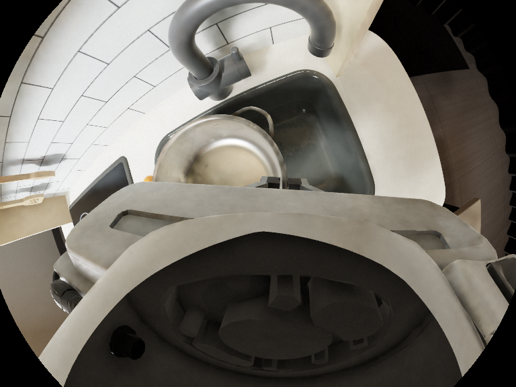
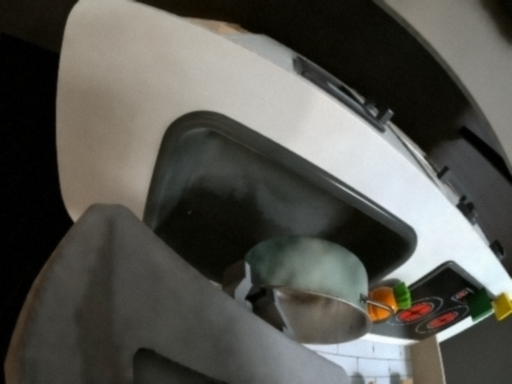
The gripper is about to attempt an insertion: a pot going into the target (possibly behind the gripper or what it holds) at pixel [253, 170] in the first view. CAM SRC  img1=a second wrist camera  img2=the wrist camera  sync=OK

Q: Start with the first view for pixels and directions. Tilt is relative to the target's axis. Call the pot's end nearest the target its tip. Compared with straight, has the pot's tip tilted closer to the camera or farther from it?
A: Farther from the camera.
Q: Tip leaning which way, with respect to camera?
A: Away from the camera.
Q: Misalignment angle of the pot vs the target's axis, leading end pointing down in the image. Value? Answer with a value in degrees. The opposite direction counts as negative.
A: 8
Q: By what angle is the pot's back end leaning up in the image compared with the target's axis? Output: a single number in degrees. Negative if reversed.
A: 8
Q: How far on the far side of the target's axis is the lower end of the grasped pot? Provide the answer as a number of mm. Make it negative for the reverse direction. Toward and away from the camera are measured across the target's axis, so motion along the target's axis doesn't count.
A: 29.4
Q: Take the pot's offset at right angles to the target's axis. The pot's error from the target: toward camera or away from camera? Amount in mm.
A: Away from camera, 29.4 mm.
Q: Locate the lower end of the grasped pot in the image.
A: (228, 187)
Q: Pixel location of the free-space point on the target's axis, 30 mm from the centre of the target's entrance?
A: (247, 171)
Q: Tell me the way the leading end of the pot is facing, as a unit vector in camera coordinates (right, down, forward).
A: [0.11, 0.01, 0.99]
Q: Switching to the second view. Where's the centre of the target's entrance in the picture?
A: (273, 254)
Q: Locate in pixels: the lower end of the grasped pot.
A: (305, 270)
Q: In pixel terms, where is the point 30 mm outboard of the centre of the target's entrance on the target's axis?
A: (270, 283)
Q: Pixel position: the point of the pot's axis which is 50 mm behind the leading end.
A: (294, 321)
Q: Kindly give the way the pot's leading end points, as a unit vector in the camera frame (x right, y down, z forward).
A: [0.28, -0.63, 0.73]
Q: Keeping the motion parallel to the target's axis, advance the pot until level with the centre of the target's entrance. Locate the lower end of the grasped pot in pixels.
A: (305, 262)
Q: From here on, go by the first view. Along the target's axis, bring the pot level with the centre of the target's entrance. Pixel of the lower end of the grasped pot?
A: (230, 186)
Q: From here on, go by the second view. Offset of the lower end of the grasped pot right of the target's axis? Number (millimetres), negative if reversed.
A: 29.4
